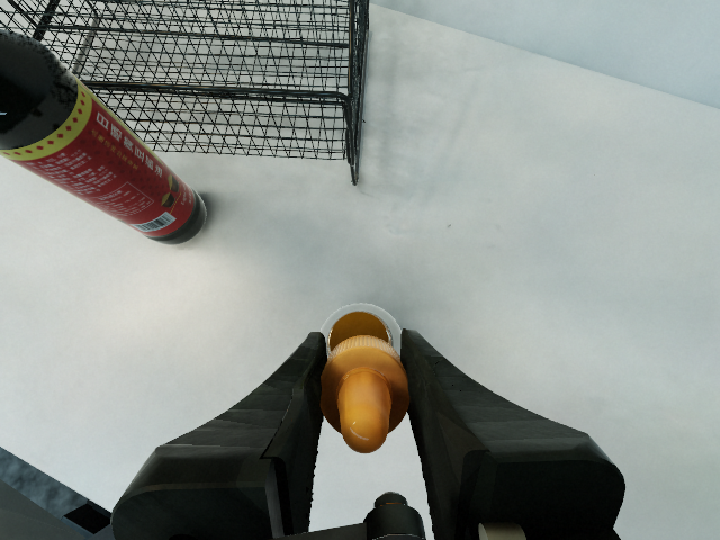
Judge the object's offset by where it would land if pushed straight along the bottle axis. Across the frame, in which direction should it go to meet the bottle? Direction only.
left
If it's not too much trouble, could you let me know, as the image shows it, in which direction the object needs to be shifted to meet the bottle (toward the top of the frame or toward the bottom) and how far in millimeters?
Toward the top of the frame, 13.4 mm
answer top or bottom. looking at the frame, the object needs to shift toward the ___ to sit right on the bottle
top
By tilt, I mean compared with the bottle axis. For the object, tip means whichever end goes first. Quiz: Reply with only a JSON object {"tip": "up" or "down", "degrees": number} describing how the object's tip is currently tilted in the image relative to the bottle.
{"tip": "up", "degrees": 14}
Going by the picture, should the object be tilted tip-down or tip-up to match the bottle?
tip-down
